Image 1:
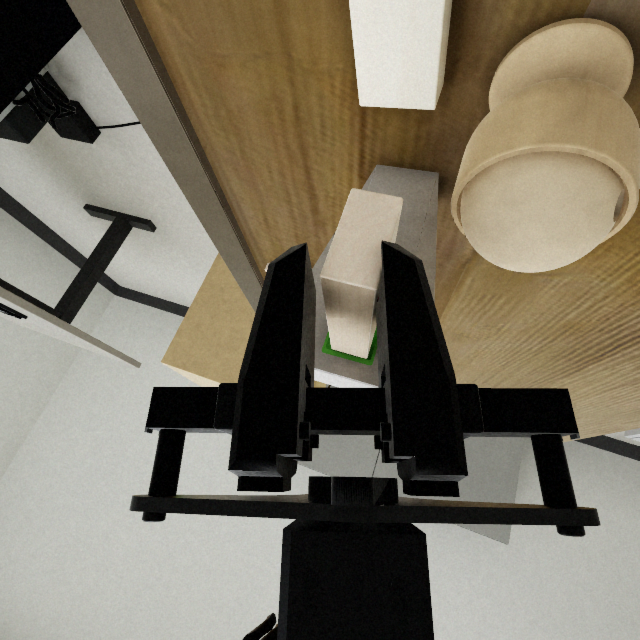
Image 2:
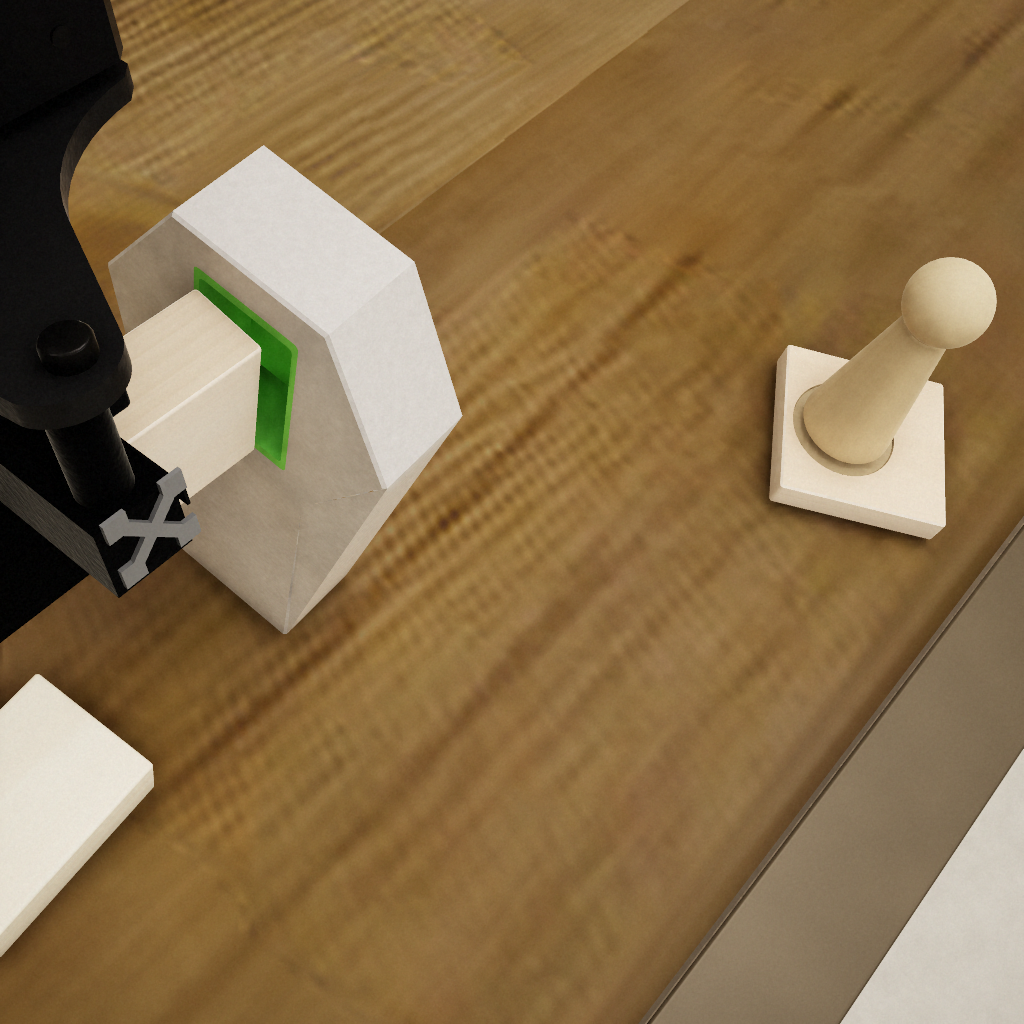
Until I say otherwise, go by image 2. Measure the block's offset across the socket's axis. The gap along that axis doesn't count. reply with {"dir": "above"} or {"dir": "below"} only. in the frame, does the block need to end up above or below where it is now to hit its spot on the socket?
{"dir": "below"}
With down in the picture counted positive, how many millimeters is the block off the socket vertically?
-1.9 mm
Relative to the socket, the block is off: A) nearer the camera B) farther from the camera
A
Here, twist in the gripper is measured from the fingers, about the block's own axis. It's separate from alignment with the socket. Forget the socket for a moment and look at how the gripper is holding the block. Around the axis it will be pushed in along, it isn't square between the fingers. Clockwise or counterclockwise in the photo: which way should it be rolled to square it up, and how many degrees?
counterclockwise, 17 degrees
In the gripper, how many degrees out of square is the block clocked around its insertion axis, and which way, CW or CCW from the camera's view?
17° CW
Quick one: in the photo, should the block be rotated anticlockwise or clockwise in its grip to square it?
It should be rotated anticlockwise in its grip.
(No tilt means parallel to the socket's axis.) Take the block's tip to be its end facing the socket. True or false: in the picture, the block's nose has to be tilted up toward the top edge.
True
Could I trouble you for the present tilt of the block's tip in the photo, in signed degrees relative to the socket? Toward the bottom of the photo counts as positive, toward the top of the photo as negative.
+4°
